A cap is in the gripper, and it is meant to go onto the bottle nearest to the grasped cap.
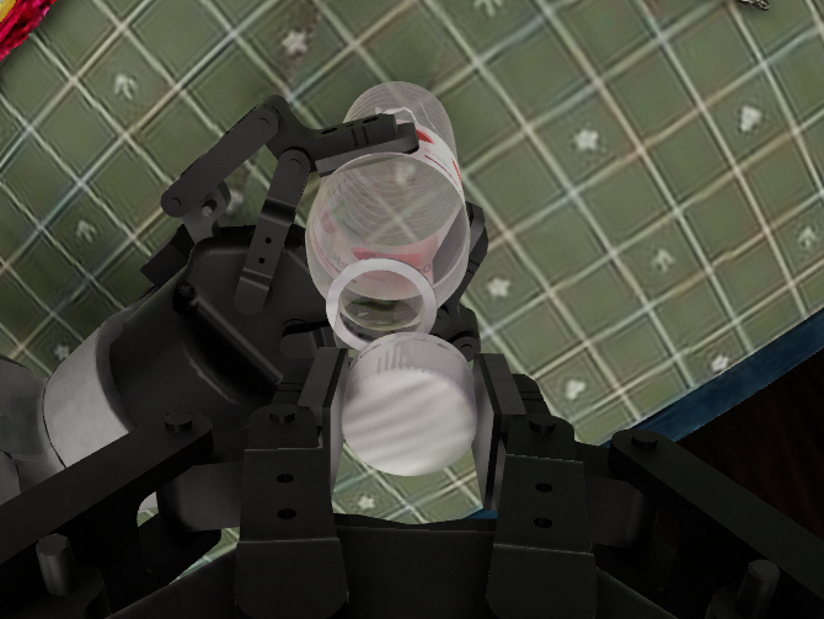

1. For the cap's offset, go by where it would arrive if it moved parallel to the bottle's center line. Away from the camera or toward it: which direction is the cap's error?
Toward the camera.
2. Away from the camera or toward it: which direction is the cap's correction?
Away from the camera.
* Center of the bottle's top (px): (381, 309)
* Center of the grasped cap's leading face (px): (410, 386)
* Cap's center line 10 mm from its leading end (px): (409, 411)
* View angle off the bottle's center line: 30°
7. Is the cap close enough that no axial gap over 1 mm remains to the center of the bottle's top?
No
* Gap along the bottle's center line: 42.5 mm
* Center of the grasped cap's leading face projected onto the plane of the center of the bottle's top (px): (411, 302)
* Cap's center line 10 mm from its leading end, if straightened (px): (409, 412)
